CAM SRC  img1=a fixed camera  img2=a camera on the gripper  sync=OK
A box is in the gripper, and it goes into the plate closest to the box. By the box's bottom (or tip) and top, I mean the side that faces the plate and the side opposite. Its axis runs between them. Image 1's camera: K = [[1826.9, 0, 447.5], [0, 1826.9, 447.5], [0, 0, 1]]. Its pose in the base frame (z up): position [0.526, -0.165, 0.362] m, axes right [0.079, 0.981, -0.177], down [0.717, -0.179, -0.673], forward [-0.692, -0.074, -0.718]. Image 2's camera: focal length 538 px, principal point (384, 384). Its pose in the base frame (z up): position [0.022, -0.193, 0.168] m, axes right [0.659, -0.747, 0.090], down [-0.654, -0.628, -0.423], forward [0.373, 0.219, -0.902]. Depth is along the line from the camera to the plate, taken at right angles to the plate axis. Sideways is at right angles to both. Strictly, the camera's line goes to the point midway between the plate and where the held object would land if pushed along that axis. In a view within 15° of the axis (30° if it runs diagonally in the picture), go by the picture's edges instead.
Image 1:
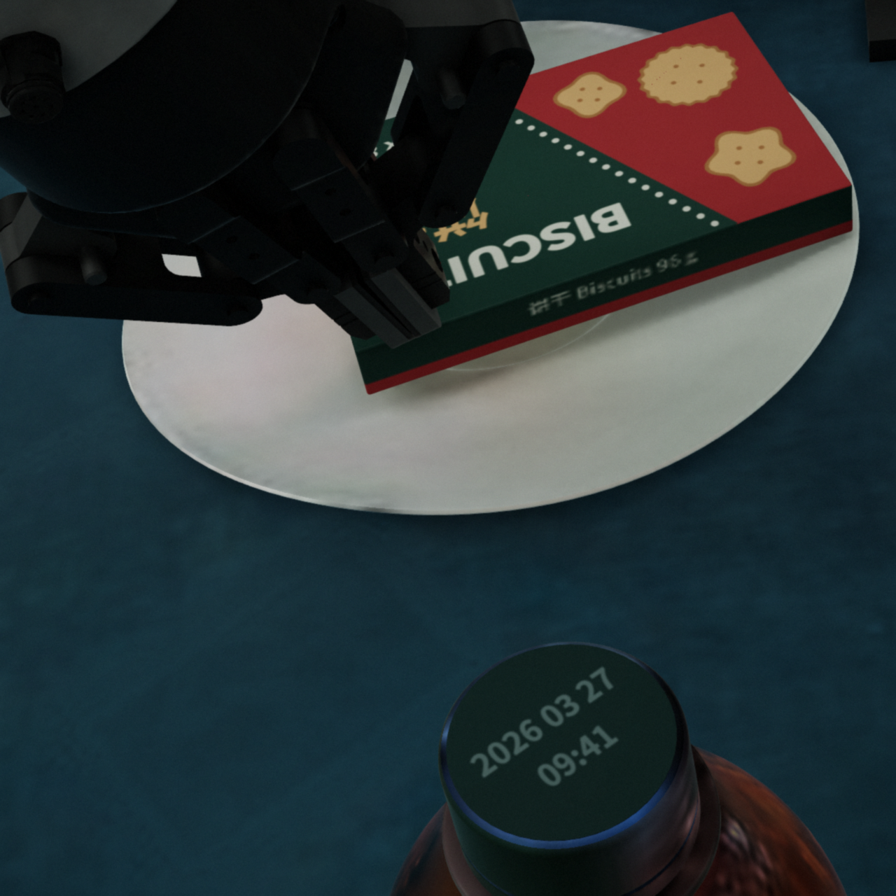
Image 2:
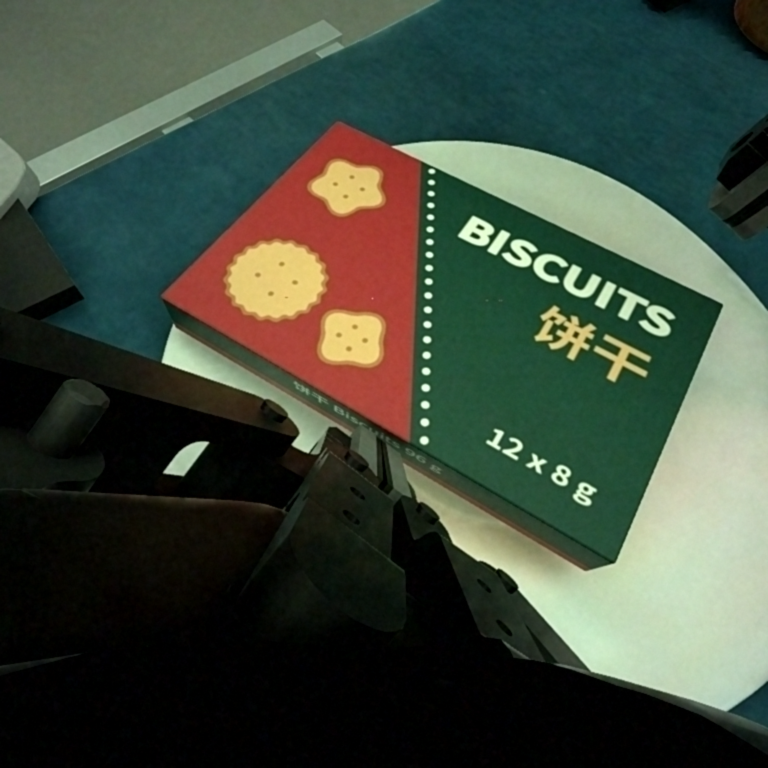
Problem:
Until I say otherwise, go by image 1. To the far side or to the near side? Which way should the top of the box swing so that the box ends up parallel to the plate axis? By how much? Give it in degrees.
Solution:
1° to the far side

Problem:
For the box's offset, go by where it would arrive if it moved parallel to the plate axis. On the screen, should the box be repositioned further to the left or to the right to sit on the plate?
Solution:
It should be repositioned further to the left.

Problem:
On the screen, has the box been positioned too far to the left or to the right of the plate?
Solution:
It has been positioned too far to the right.

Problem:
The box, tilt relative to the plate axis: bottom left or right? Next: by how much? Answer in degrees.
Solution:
0°

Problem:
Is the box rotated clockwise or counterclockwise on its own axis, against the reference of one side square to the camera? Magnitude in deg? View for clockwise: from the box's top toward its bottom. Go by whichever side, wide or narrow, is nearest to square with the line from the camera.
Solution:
12° counterclockwise

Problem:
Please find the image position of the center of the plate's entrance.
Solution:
(476, 239)

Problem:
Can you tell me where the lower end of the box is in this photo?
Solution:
(564, 214)

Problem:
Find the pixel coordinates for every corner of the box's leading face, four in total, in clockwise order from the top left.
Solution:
(298, 193), (735, 56), (862, 237), (370, 395)

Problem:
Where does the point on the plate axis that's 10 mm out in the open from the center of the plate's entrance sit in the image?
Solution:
(471, 212)

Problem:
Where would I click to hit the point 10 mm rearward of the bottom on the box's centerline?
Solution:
(560, 188)

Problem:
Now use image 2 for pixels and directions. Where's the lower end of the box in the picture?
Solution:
(446, 329)

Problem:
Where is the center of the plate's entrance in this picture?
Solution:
(508, 384)

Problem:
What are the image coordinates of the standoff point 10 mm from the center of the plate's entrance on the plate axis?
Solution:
(518, 370)

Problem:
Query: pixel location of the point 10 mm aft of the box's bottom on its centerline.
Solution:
(452, 312)

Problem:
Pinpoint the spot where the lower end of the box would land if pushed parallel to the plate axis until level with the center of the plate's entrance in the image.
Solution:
(444, 334)

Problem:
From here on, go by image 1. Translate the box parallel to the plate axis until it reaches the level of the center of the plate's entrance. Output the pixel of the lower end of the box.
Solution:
(566, 221)
